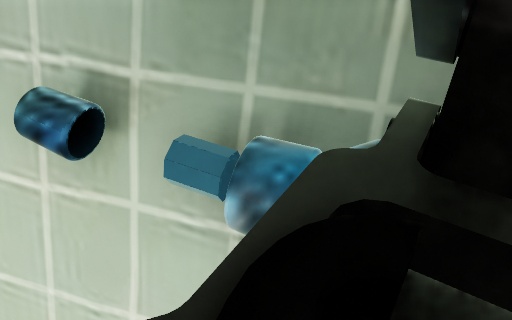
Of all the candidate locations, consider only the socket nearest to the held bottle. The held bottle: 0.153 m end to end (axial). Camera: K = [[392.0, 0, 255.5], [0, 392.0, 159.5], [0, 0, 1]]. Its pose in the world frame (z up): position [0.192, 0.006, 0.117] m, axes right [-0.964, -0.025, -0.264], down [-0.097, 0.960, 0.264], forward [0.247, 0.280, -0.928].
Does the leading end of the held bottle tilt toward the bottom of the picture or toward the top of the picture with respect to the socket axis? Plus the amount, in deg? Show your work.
Leading end at x=177, y=158
30 mm back along its center line: x=275, y=191
If it were straight, that would be at x=274, y=199
The difference has a component of 7.6 px toward the top of the picture
At about 3.73 px/mm, that's 7.6 / 3.73 = 2.0 mm
Its tail end leans asin(2.0 / 30) = 4° that way, so its leading end points toward the bottom of the picture
Final answer: down, 4°
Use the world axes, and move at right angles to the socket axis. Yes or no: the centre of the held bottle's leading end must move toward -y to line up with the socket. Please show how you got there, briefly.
Move toward the bottom of the picture ≈ 3.6 mm, along [0.27, 0.86, 0.43]
Move further from the camera ≈ 3.0 mm, along [0.11, 0.42, -0.90]
y: 3.6 × 0.86 + 3.0 × 0.42 = 4.4 mm
Final answer: no
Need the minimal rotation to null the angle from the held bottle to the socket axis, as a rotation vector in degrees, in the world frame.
[-1, -4, -6]
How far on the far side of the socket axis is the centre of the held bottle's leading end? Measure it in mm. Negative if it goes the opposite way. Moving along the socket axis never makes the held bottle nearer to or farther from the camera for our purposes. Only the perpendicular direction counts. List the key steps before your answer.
Leading end at x=177, y=158, socket at x=86, y=133
Gap along the axis ≈ 30.8 mm
Pushed straight in, it lands at x=86, y=120
Its miss has a component of 5.8 px nearer to the camera
Scale that way ≈ 1.95 px/mm
Offset = 5.8 / 1.95 = 3.0 mm
Final answer: -3.0
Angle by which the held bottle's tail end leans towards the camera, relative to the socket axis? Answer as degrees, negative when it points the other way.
7
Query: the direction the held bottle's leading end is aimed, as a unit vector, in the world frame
[0.98, -0.18, -0.09]
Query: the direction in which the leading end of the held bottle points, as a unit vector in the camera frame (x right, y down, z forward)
[-0.92, -0.29, 0.27]
